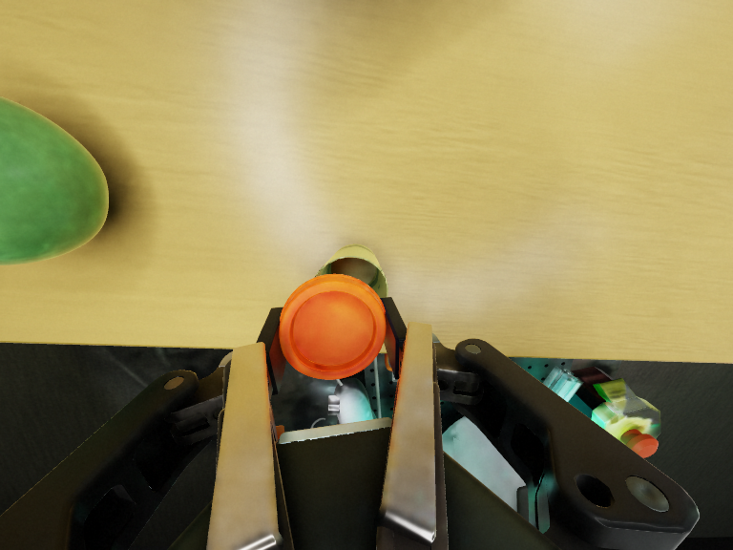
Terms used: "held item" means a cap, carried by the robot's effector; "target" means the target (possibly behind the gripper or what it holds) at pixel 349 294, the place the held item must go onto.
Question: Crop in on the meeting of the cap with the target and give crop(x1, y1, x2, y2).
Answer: crop(250, 220, 420, 390)
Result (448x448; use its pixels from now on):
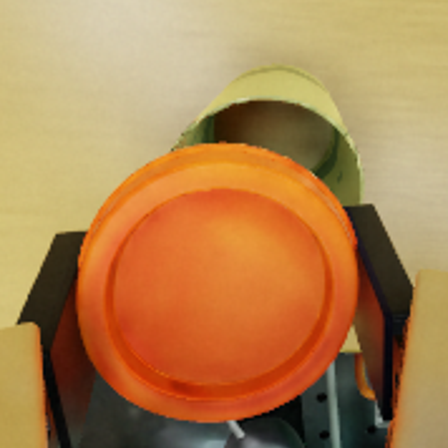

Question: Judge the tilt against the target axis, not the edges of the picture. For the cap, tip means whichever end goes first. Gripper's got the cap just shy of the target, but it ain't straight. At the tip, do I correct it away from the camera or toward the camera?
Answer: Toward

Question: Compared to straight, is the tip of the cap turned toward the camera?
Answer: No

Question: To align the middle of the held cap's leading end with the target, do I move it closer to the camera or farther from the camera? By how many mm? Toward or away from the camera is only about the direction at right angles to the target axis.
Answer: Closer, 6 mm

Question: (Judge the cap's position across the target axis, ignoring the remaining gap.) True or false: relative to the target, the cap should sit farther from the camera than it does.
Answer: False

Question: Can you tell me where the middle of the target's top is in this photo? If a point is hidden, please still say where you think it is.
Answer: (263, 196)

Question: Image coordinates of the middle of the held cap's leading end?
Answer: (219, 279)

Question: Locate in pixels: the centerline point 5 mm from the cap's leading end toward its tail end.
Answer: (218, 292)

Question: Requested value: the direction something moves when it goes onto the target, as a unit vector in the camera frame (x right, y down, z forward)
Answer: [-0.07, -0.37, 0.93]

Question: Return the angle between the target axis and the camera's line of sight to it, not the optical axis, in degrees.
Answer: 25.8°

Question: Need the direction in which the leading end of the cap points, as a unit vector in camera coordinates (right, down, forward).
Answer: [-0.10, -0.26, 0.96]

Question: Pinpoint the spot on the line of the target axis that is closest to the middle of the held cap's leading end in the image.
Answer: (264, 253)

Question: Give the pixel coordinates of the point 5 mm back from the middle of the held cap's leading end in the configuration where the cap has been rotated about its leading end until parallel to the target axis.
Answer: (218, 295)

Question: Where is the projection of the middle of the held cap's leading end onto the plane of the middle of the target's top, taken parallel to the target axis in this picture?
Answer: (224, 219)
